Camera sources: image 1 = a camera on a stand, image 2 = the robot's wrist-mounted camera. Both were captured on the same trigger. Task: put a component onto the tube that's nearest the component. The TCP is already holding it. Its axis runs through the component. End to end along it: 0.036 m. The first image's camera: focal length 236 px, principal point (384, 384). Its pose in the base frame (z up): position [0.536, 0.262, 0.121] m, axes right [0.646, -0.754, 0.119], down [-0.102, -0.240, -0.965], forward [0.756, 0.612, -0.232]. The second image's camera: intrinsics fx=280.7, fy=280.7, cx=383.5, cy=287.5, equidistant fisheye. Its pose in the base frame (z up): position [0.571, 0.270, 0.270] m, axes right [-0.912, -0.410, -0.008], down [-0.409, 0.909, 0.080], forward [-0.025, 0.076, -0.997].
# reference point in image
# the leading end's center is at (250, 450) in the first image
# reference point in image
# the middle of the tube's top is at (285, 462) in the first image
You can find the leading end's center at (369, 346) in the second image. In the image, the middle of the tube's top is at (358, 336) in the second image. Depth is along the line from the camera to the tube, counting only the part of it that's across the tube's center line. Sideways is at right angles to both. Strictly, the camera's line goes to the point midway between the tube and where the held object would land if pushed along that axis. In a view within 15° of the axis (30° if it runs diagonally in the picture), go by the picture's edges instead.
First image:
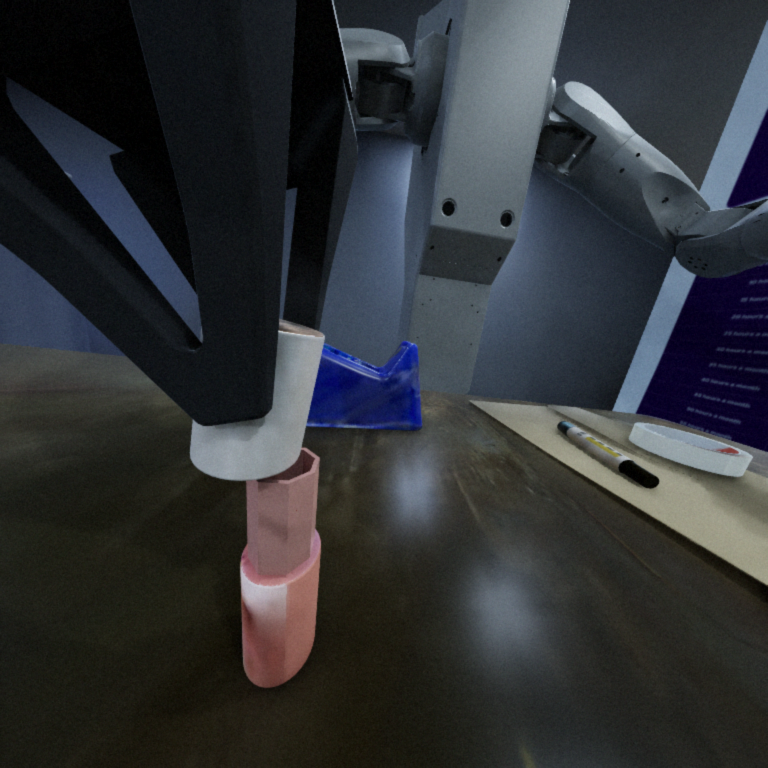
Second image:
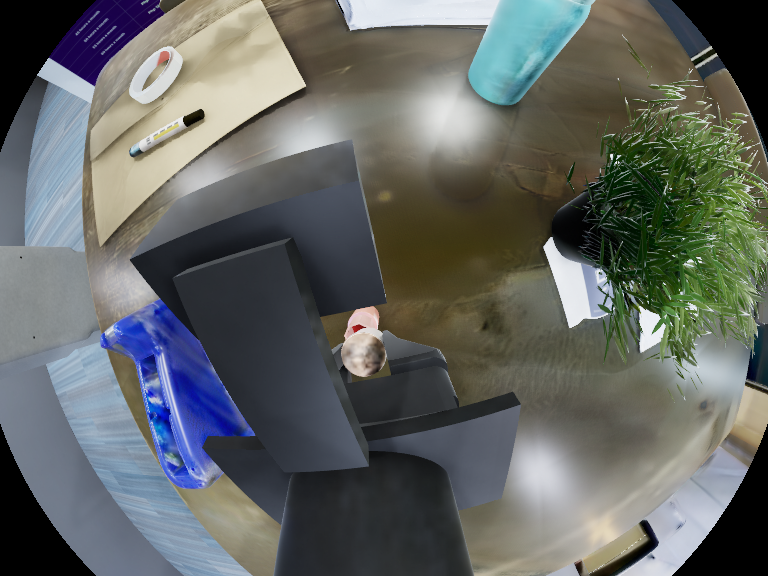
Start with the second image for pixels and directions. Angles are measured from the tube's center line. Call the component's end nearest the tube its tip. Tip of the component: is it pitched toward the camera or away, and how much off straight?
Away, 8°
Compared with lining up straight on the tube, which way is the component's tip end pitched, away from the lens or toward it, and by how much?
Away from the lens, 8°
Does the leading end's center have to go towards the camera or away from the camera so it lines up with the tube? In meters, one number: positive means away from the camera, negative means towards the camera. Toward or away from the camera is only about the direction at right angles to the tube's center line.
-0.003
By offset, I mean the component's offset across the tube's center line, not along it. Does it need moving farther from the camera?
No.
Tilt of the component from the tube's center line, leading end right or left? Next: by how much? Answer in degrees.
4 degrees right
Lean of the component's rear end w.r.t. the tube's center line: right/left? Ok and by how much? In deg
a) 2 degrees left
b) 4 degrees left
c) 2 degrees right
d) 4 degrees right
b
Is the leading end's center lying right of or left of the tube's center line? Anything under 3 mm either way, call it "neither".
right
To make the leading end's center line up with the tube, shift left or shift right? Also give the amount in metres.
0.009 m left
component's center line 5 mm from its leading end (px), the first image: (253, 434)
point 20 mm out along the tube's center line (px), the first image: (286, 401)
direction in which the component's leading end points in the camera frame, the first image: [-0.27, 0.93, 0.23]
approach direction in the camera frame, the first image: [-0.12, 0.97, 0.23]
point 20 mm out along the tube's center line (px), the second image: (355, 344)
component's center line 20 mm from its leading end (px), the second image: (366, 350)
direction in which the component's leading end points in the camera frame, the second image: [0.05, 0.07, 1.00]
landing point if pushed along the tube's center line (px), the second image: (369, 343)
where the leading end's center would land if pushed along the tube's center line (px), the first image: (250, 472)
